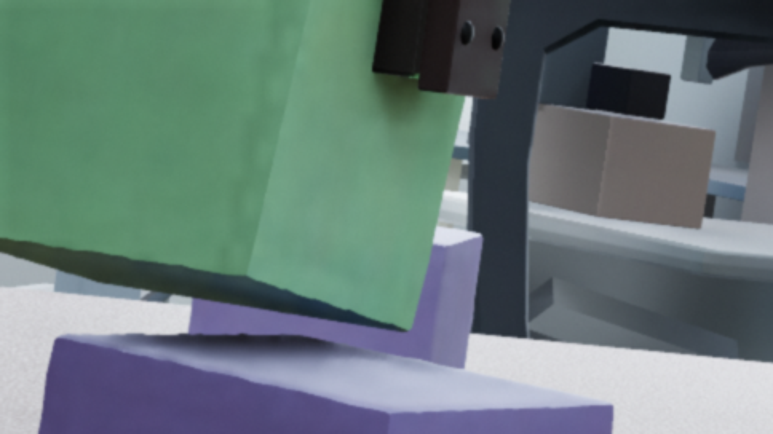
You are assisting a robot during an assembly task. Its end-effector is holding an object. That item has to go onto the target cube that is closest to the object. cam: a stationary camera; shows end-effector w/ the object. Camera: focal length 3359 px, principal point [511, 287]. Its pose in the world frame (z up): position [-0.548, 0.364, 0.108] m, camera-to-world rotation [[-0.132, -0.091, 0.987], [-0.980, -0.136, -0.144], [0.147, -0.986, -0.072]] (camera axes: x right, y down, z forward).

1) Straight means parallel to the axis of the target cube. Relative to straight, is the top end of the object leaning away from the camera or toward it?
It leans 8.4 degrees away from the camera.

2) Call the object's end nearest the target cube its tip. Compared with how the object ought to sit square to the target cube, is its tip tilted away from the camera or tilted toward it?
Toward it

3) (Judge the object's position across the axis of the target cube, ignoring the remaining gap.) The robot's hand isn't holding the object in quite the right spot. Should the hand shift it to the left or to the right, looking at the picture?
It should shift it to the right.

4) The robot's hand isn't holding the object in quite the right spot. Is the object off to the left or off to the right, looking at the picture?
It's off to the left.

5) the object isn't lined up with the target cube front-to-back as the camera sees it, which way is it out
back, away from the camera

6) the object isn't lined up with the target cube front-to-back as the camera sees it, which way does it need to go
forward, toward the camera

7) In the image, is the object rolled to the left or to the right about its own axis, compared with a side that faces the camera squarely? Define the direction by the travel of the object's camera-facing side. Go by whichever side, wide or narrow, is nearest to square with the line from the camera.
Left

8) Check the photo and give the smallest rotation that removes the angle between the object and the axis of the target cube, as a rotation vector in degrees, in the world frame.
[-4, -8, 0]

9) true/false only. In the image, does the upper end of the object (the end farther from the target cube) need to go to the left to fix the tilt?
true

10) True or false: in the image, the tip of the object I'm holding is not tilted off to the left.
False

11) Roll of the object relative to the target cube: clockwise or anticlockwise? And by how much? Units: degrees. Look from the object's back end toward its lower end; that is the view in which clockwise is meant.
9.0° anticlockwise

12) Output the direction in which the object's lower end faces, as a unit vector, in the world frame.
[-0.14, 0.06, -0.99]

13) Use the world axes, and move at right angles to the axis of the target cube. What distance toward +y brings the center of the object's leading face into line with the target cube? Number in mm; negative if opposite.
-25.3

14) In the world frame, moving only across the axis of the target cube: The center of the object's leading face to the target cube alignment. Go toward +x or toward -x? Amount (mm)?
23.8 mm -x

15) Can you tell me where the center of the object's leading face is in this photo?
[166, 282]

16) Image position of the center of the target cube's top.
[339, 367]

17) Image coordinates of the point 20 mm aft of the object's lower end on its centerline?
[192, 152]

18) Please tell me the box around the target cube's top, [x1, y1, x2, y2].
[48, 330, 619, 407]

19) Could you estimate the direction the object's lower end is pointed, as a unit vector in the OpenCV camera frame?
[-0.19, 0.98, -0.08]

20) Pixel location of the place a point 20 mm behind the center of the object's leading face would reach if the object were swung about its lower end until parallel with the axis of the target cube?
[185, 150]

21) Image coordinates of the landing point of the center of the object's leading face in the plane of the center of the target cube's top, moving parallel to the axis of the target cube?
[160, 326]
